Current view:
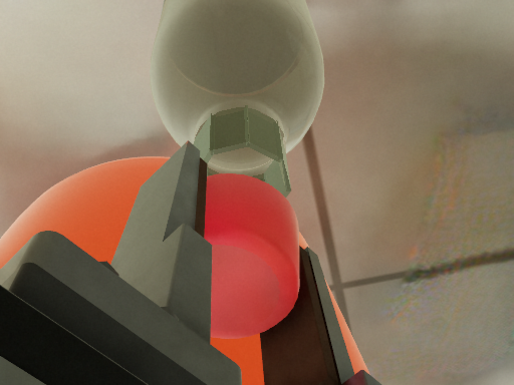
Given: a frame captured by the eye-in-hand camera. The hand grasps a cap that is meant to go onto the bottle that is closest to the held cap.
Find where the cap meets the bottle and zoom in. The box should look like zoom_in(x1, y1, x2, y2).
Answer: zoom_in(120, 100, 340, 320)
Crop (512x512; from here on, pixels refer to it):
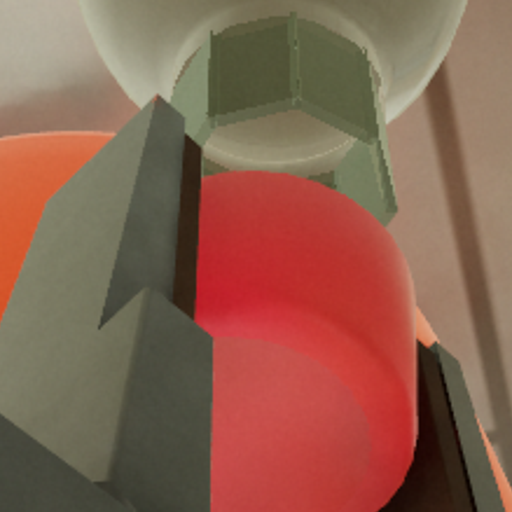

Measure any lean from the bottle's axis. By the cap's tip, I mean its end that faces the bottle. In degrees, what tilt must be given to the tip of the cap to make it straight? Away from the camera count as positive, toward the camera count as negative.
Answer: -3°

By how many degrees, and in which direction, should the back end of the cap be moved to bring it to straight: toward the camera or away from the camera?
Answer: 3°, away from the camera

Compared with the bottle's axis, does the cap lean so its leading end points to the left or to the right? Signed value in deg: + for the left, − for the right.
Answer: -5

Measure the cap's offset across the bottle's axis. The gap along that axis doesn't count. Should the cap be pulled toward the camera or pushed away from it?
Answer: pulled

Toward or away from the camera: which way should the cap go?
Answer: Toward the camera

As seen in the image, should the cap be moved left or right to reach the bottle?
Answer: Right
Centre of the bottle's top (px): (281, 199)
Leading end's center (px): (261, 293)
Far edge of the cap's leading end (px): (264, 409)
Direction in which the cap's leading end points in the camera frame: [0.05, -0.53, 0.85]
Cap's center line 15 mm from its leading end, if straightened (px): (263, 392)
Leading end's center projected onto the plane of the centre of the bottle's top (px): (260, 212)
